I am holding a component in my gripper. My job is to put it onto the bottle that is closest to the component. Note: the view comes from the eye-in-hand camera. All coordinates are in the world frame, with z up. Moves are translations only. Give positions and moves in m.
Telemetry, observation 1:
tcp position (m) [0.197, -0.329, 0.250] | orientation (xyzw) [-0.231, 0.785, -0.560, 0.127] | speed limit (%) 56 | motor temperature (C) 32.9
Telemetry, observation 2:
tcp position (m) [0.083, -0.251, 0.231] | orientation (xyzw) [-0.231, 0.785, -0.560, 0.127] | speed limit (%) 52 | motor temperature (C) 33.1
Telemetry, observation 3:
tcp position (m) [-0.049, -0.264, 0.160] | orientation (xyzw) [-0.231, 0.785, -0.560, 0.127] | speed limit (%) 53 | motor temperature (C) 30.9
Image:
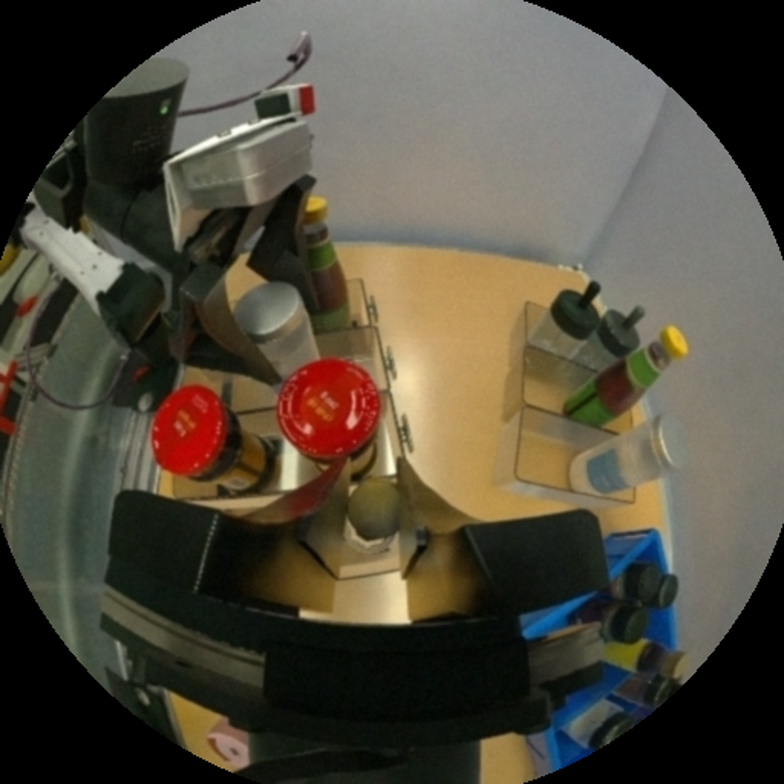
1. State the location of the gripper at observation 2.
[0.083, -0.251, 0.231]
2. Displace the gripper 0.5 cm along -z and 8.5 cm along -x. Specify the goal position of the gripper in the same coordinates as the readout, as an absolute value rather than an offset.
[-0.134, -0.264, 0.155]
